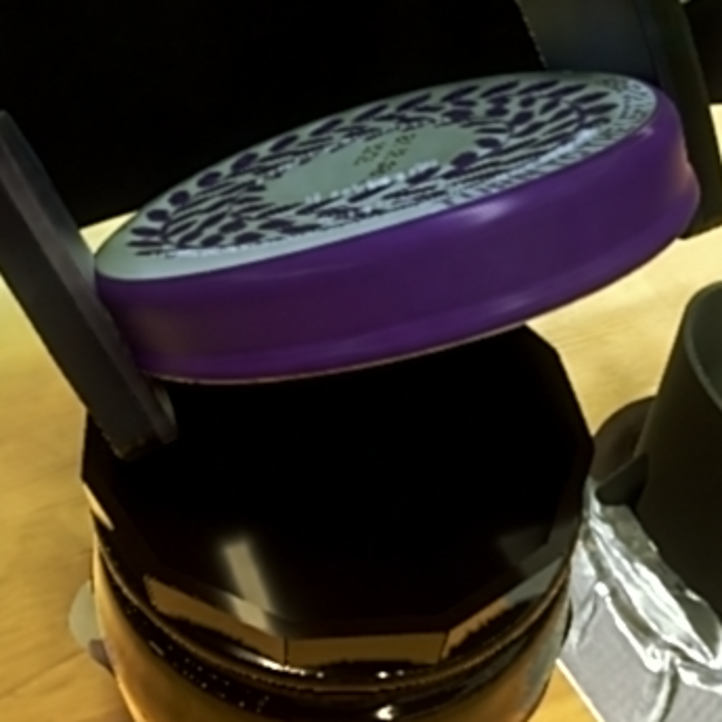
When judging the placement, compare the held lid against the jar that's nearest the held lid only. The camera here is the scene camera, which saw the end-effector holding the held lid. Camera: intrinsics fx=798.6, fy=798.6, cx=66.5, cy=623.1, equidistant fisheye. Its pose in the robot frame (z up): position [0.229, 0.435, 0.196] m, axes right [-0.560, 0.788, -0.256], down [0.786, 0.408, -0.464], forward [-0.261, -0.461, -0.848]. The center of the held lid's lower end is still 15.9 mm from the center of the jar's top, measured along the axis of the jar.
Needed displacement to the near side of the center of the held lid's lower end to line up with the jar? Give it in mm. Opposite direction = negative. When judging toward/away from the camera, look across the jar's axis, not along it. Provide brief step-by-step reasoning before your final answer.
Bottom at (393, 228), jar at (336, 403)
Gap along the axis ≈ 15.9 mm
Pushed straight on, it lands at (389, 335)
Its miss has a component of 72.0 px to the far side
Scale that way ≈ 5.93 px/mm
Offset = 72.0 / 5.93 = 12.1 mm
Answer: 12.1
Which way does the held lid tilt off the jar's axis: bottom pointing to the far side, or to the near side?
near side
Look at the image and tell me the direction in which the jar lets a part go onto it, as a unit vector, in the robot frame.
[0.00, 0.00, -1.00]
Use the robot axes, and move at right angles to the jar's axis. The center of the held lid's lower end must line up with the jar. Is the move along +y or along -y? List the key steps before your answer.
Move right ≈ -6.0 mm, along [-0.35, 0.94, 0.00]
Move to the far side ≈ -12.2 mm, along [-0.94, -0.35, 0.00]
y: -6.0 × 0.94 + -12.2 × -0.35 = -1.4 mm
Answer: -y
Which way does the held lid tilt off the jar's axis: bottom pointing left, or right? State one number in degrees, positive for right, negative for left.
19
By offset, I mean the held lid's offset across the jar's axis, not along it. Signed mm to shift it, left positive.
6.0 mm
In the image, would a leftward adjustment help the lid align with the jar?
Yes
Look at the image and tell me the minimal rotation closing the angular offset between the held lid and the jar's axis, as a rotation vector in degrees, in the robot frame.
[-24, 9, 0]
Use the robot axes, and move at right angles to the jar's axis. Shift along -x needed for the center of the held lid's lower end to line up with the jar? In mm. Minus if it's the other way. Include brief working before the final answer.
Move right ≈ -6.0 mm, along [-0.35, 0.94, 0.00]
Move to the far side ≈ -12.2 mm, along [-0.94, -0.35, 0.00]
x: -6.0 × -0.35 + -12.2 × -0.94 = 13.6 mm
Answer: -13.6
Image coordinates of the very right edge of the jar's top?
(593, 430)
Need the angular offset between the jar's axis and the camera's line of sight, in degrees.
43
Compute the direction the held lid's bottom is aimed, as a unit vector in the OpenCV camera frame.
[0.47, 0.70, 0.53]
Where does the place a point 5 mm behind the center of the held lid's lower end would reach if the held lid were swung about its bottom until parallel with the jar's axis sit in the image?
(393, 189)
